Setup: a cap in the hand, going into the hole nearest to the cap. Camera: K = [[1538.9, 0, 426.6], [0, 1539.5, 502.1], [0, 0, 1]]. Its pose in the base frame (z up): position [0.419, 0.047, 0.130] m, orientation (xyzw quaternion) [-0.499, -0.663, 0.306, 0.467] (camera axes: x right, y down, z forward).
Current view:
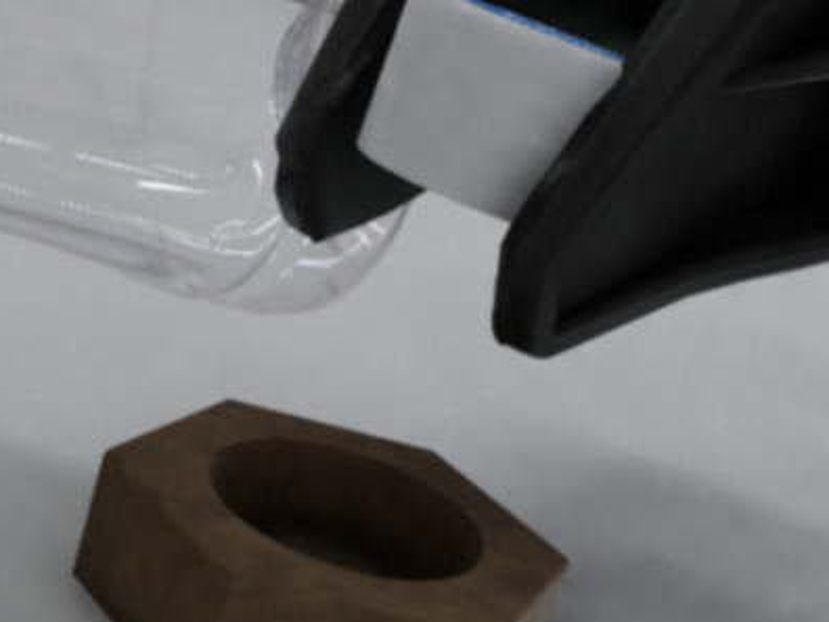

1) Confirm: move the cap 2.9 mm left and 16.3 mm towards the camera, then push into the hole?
No. Tilt the cap's top 3° towards the camera, pivoting on its lower end. Then make that move, and slide it straight in.
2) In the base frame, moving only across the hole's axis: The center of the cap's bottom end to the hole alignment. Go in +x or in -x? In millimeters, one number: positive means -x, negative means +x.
-16.2
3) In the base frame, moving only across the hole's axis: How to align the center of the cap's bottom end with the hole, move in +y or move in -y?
-y
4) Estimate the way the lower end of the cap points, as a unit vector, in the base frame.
[0.05, -0.03, -1.00]
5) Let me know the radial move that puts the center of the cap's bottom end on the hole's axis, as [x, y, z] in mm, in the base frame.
[16.2, -3.2, 0.0]
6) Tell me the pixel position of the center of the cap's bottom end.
(483, 191)
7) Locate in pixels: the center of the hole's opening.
(348, 505)
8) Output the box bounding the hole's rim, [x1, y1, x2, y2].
[208, 438, 483, 580]
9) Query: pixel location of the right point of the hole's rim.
(484, 551)
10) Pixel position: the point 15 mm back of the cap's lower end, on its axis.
(532, 60)
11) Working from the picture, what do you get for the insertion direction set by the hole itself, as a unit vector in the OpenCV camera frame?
[-0.31, 0.87, 0.38]
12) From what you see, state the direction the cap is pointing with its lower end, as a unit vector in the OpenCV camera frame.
[-0.35, 0.88, 0.33]
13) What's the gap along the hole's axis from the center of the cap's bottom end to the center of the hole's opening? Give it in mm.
34.2 mm
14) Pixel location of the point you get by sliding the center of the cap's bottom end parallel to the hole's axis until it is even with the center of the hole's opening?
(389, 462)
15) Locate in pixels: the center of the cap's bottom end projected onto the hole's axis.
(447, 210)
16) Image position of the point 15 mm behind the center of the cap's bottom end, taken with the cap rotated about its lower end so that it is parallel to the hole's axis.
(528, 59)
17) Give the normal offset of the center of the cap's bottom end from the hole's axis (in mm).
16.5 mm
